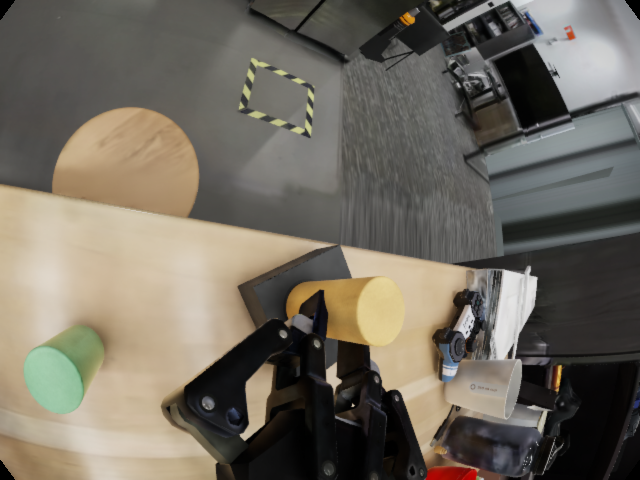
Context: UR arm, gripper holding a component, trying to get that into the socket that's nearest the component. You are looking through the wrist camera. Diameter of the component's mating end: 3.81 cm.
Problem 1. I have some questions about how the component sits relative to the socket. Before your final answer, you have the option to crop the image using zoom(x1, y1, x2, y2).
zoom(250, 200, 450, 400)
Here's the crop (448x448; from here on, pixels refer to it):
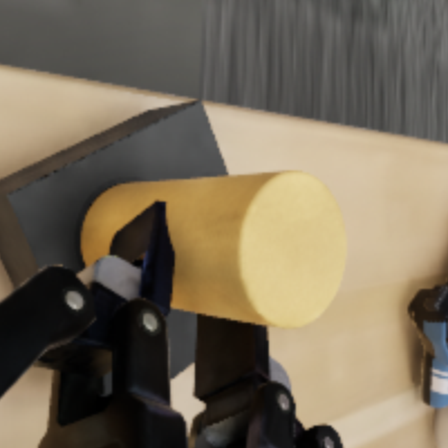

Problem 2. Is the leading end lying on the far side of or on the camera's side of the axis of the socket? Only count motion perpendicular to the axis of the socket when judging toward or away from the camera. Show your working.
Leading end at [130, 239], socket at [130, 238]
Gap along the axis ≈ 6.6 mm
Pushed straight in, it lands at [119, 238]
Its miss has a component of 10.5 px towards the camera
Scale that way ≈ 2.48 px/mm
Offset = 10.5 / 2.48 = 4.2 mm
So: Camera's side

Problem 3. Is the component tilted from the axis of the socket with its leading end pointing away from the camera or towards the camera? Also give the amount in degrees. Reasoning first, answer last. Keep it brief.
If it were straight, the component would be seen about 33° from end-on
It's seen about 33° from end-on
Its back end leans 33 - 33 = 0°
So: 0°

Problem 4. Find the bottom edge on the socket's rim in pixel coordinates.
[124, 293]

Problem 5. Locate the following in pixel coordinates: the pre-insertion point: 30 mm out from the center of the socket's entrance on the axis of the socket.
[183, 243]

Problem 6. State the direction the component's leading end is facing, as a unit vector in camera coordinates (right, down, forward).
[-0.57, 0.16, 0.80]

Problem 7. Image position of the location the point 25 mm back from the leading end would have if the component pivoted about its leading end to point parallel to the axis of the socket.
[175, 244]

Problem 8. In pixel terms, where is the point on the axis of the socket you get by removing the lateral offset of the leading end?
[141, 239]
